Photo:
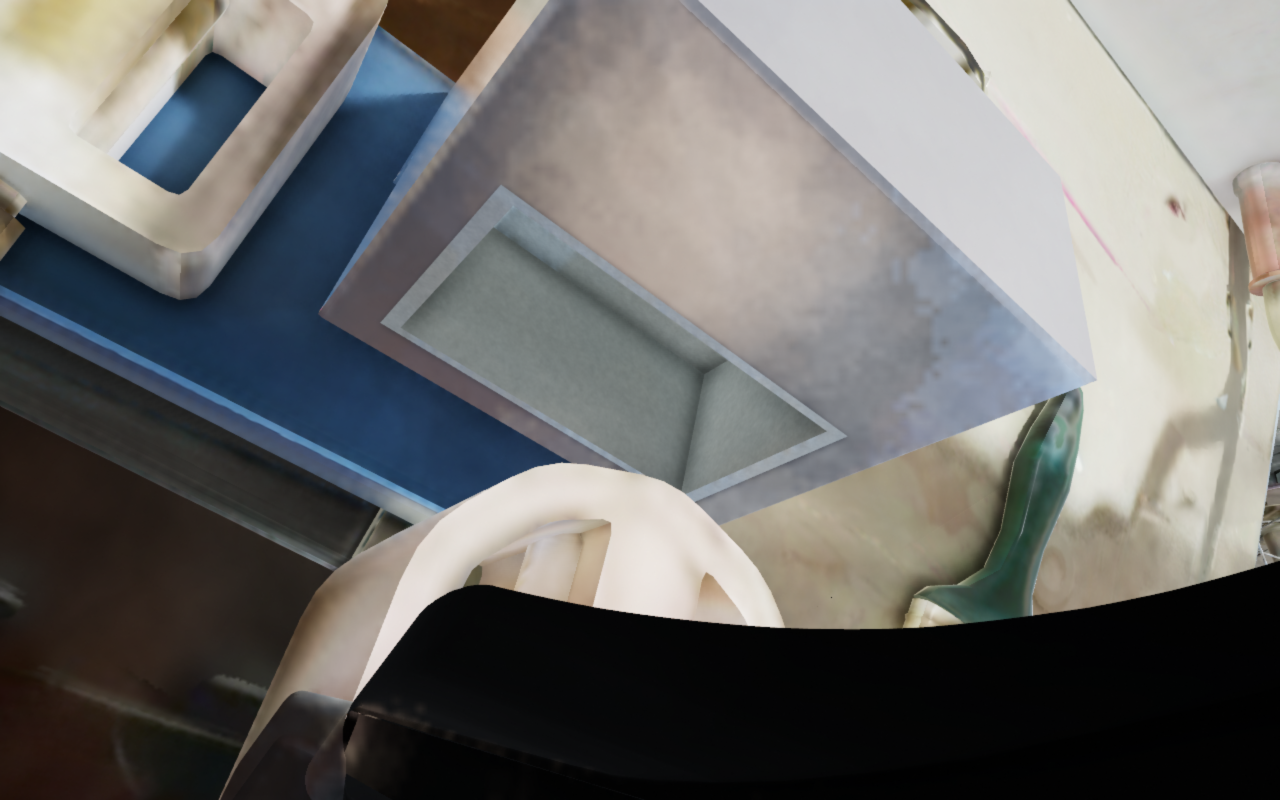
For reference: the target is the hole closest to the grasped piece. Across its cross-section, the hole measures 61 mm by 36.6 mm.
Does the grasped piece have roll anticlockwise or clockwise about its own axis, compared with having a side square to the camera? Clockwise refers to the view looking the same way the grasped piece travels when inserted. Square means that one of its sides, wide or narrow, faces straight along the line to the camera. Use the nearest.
Clockwise
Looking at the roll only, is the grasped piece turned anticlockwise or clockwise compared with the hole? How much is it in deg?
0 degrees
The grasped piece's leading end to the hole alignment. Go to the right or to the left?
Left
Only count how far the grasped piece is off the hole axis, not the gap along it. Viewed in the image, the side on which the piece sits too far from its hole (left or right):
Right
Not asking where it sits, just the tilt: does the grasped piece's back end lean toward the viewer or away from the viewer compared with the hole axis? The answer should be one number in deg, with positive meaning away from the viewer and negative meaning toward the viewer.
5
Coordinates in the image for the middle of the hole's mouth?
x=613, y=379
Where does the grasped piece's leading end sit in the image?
x=599, y=513
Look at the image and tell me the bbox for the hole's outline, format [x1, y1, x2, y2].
[400, 205, 827, 496]
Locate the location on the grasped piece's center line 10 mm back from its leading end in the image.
x=582, y=579
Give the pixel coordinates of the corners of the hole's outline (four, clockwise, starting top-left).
x=513, y=205, x=827, y=431, x=680, y=496, x=400, y=327
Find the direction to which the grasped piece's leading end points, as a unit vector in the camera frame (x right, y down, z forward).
[0.22, -0.83, 0.52]
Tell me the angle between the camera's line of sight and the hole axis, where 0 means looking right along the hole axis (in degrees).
53
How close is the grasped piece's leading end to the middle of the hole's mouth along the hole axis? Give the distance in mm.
24.1 mm
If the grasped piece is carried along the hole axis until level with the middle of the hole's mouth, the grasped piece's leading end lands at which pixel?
x=633, y=384
